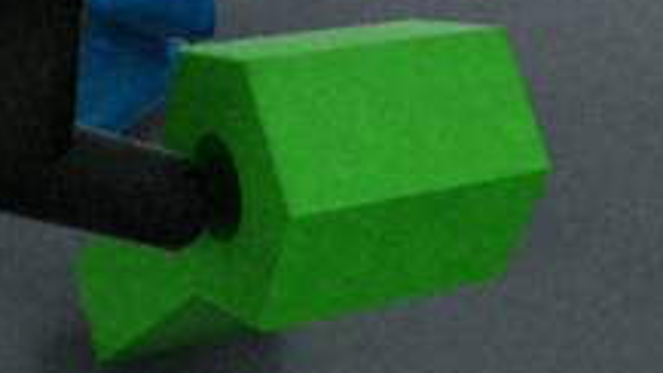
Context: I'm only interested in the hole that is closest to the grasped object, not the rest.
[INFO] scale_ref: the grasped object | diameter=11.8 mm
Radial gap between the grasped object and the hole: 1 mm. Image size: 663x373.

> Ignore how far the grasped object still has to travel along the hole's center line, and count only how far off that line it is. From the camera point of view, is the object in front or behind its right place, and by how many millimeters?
Behind, 1.4 mm
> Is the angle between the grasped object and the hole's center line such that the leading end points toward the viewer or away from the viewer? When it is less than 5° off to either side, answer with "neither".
Away
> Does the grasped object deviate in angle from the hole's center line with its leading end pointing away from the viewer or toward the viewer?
Away
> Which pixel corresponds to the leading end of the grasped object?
(190, 206)
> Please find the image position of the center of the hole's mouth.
(215, 187)
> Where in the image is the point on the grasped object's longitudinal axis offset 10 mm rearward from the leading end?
(125, 190)
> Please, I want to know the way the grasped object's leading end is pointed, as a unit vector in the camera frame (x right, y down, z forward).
[0.77, 0.13, 0.62]
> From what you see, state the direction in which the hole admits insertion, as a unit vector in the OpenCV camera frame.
[0.90, -0.21, 0.40]
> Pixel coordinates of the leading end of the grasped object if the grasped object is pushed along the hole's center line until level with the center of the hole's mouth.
(213, 202)
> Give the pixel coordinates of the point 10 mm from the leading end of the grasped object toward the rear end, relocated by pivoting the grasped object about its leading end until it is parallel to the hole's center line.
(116, 220)
